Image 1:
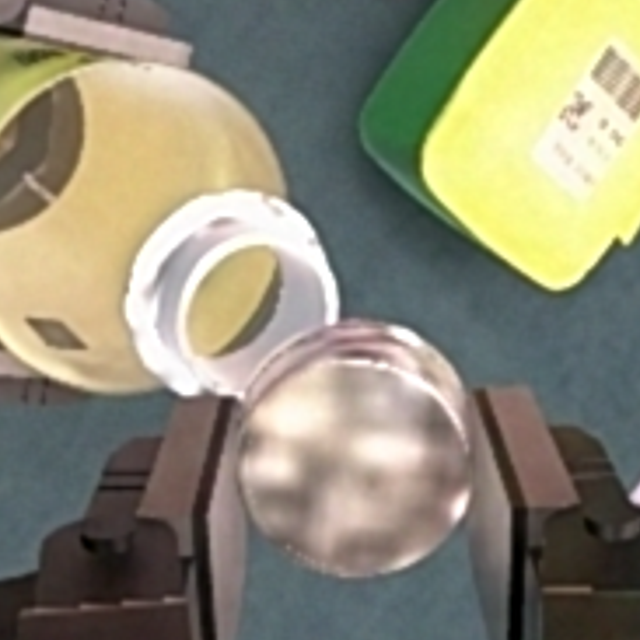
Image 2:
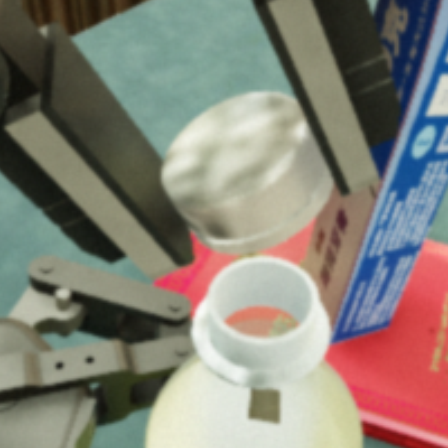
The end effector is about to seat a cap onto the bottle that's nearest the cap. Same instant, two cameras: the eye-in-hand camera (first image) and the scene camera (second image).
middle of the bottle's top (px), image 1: (259, 318)
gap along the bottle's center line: 35.1 mm
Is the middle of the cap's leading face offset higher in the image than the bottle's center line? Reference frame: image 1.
no
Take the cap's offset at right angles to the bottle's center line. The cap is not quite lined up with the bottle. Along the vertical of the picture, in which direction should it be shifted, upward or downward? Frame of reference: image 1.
Upward
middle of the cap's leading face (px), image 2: (261, 192)
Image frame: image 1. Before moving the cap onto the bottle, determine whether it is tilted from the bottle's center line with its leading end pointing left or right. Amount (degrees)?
26° right
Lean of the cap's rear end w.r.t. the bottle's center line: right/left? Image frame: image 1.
left
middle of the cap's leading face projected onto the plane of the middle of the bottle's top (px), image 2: (254, 313)
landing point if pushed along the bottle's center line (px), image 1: (242, 349)
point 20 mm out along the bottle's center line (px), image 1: (320, 359)
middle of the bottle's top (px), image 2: (263, 296)
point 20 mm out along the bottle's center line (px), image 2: (268, 233)
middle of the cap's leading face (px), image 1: (354, 432)
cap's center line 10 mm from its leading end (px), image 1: (355, 462)
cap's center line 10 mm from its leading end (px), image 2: (237, 153)
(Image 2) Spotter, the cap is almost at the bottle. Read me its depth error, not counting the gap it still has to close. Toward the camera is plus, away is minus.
+4.7 mm
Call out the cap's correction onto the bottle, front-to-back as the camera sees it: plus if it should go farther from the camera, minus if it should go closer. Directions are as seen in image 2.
+4.7 mm
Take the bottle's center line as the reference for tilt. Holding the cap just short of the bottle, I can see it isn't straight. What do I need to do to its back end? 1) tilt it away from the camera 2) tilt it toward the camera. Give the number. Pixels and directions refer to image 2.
1
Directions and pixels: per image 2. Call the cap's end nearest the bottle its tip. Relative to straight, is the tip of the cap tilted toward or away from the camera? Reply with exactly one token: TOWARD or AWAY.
AWAY
